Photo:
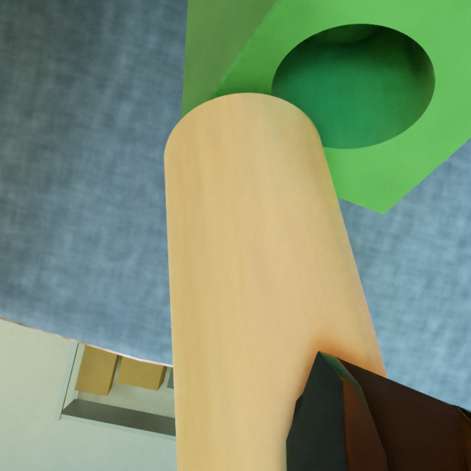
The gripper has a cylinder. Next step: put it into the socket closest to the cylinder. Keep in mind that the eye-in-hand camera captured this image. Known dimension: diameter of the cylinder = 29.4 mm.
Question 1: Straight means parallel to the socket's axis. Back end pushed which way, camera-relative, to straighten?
Away from the camera.
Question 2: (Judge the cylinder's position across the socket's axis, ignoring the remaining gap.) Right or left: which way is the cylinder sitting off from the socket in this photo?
left
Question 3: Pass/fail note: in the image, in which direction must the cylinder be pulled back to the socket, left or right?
Right
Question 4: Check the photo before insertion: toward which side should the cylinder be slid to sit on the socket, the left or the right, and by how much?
The right, 21.1 mm
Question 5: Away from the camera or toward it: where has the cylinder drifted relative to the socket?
Away from it
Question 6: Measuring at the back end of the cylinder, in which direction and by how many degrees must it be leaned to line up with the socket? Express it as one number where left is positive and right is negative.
+6°
